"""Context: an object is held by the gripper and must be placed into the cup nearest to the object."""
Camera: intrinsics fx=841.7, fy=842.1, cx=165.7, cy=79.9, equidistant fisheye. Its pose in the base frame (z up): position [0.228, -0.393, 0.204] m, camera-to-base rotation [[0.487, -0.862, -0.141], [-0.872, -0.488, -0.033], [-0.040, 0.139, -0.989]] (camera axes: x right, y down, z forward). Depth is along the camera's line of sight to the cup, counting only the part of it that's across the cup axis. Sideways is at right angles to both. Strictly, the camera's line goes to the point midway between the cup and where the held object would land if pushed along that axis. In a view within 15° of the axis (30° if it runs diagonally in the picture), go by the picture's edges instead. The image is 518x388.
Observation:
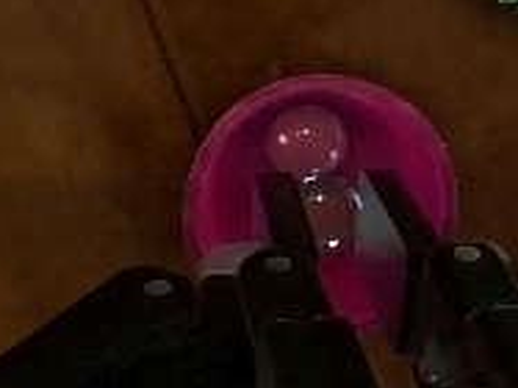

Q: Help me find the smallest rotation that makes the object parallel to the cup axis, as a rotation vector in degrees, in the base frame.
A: [-8, 9, 0]
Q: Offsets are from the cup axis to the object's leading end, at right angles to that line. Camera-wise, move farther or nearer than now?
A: Farther
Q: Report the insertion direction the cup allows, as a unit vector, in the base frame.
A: [0.00, 0.00, -1.00]
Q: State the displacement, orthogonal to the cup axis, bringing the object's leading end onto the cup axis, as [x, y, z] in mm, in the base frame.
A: [-1.9, -2.5, 0.0]
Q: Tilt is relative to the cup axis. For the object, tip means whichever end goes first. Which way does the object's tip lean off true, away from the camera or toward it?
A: Toward
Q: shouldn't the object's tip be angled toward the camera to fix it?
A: no
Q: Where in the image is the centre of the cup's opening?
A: [324, 217]
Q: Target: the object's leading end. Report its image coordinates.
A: [320, 207]
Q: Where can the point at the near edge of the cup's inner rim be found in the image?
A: [269, 103]
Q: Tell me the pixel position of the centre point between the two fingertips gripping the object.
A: [320, 215]
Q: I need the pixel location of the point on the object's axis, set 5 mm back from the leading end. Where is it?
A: [324, 219]
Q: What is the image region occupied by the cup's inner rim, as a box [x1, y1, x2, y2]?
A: [195, 89, 448, 334]
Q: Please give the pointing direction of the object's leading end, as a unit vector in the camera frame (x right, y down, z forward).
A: [-0.01, -0.34, 0.94]
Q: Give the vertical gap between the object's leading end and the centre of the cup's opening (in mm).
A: 2.3 mm
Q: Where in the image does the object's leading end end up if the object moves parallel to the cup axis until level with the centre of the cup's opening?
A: [318, 204]
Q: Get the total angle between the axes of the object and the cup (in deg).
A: 12 degrees
